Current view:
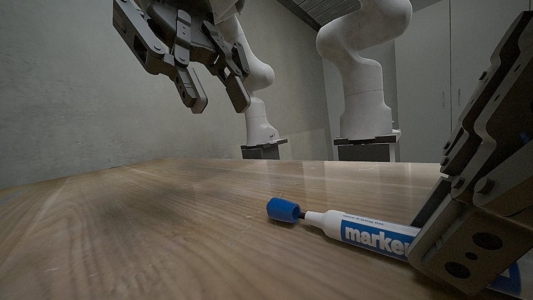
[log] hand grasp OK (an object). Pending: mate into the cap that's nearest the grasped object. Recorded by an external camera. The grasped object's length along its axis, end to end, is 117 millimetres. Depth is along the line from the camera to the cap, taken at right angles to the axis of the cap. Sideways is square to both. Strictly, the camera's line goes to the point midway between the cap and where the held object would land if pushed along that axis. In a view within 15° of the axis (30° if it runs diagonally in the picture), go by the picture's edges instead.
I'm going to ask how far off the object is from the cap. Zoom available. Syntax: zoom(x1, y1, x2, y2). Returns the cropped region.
zoom(260, 190, 360, 290)
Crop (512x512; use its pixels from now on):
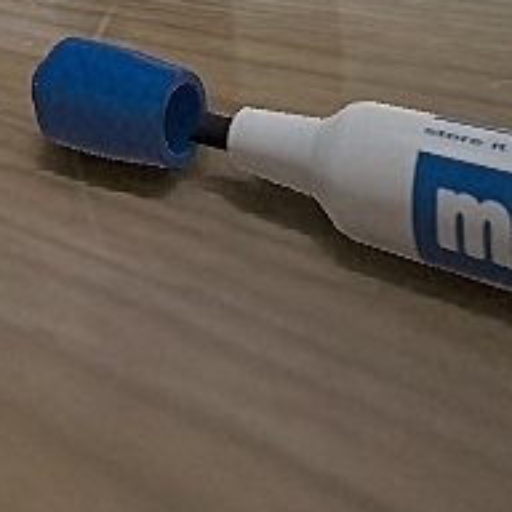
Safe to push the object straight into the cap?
Yes. It's lined up and straight, so guide it straight in.
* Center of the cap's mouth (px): (183, 118)
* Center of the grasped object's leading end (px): (189, 129)
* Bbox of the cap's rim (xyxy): [165, 83, 200, 154]
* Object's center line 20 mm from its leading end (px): (312, 162)
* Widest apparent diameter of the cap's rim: 71 px
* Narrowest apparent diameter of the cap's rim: 34 px
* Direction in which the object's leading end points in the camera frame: [-0.75, 0.02, 0.66]
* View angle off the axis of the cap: 60.2°
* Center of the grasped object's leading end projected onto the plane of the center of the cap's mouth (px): (185, 128)
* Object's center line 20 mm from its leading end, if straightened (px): (312, 162)
